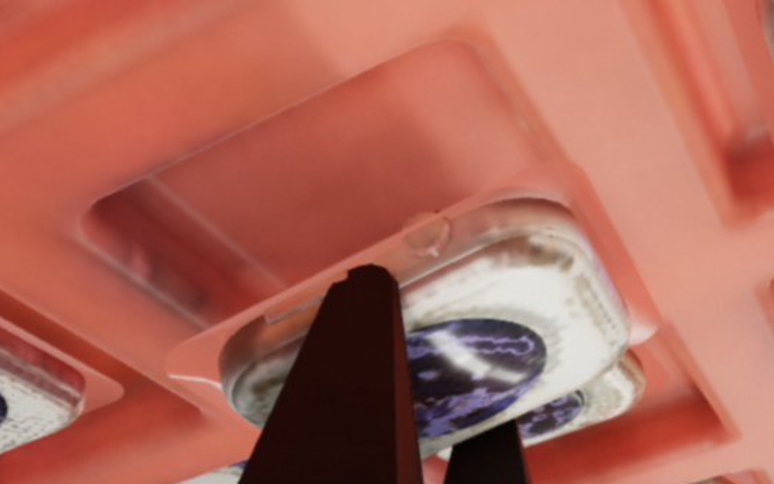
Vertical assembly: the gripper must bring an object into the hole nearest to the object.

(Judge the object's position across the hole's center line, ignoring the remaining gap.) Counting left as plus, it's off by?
-5.9 mm
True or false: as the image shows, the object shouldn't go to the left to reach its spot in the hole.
False
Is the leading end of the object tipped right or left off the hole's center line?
Left
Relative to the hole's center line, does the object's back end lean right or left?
Right
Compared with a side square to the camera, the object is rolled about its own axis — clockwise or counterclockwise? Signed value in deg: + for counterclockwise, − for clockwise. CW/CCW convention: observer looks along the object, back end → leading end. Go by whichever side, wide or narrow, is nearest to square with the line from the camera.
+15
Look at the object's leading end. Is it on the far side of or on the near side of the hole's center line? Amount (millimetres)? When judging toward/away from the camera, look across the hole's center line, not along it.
Near side, 5.8 mm
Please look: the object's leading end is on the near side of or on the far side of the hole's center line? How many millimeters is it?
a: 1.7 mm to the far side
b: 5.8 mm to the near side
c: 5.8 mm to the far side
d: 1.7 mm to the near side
b
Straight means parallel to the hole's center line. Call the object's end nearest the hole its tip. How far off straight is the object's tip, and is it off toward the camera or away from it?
2°, away from the camera
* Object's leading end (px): [421, 317]
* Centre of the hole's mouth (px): [367, 247]
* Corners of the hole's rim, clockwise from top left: [54, 219], [467, 22], [633, 270], [303, 390]
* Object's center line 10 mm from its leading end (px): [443, 384]
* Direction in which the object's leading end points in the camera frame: [-0.24, -0.78, 0.58]
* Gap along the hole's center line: 15.9 mm
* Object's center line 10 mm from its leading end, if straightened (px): [431, 387]
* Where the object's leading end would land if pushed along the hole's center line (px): [407, 216]
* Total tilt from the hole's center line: 8°
